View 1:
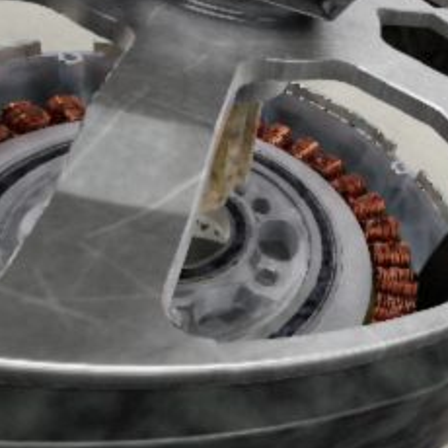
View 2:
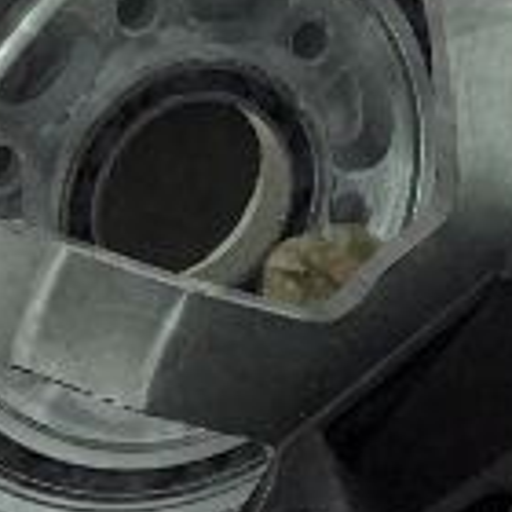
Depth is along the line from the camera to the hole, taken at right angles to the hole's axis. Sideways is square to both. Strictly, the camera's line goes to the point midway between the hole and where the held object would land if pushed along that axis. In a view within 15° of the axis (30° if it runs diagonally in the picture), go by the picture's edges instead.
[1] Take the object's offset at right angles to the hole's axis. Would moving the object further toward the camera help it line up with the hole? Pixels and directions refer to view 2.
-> Yes
